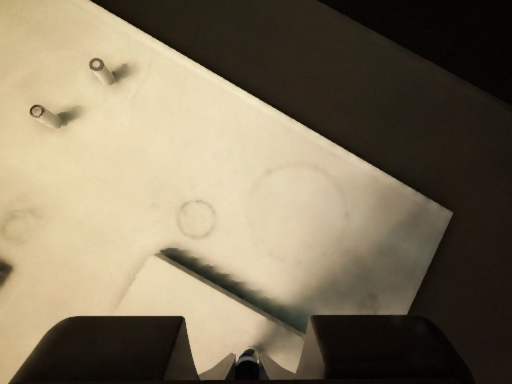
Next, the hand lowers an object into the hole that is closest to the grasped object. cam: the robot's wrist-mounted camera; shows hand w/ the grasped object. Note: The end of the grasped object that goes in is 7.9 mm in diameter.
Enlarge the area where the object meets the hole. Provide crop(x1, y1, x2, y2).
crop(200, 284, 300, 384)
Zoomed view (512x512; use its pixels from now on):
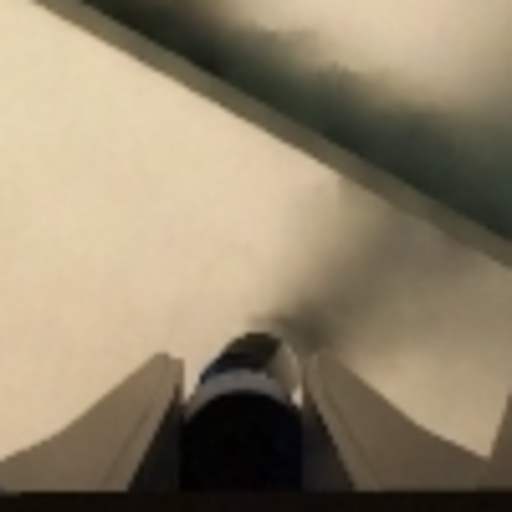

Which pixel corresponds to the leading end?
(233, 393)

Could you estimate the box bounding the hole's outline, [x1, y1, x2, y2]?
[213, 334, 297, 422]

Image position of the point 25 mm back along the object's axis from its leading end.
(241, 459)

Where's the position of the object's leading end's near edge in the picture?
(226, 351)

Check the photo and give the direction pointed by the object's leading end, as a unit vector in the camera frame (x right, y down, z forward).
[-0.06, 0.28, 0.96]

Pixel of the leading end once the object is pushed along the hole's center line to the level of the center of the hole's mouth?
(231, 380)

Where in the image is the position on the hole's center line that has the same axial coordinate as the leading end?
(258, 391)

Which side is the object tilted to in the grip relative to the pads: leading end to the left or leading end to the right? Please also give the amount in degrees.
Left, 2°

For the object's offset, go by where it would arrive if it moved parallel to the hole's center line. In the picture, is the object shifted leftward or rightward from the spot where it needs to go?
It's shifted leftward.

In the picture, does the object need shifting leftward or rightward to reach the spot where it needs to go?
It needs shifting rightward.

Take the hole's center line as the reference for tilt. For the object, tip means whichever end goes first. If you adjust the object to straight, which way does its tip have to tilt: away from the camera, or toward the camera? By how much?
Toward the camera, 10 degrees
